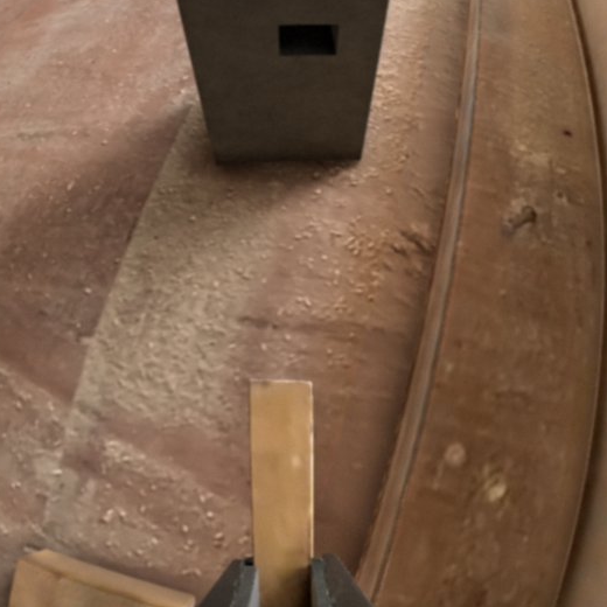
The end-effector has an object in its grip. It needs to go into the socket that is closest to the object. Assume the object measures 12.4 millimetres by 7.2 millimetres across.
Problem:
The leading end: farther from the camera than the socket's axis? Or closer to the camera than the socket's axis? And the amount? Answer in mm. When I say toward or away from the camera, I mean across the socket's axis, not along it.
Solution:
2.0 mm farther
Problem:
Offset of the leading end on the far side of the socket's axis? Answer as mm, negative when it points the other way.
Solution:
+2.0
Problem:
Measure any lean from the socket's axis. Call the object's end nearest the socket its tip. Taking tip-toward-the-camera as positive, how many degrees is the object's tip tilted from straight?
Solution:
6 degrees
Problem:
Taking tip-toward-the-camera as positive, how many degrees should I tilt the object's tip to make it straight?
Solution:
-6 degrees
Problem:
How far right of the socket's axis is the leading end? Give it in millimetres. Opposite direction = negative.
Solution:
-11.8
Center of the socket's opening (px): (308, 40)
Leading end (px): (280, 380)
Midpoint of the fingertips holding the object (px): (285, 579)
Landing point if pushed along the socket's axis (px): (269, 47)
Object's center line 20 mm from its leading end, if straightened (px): (283, 481)
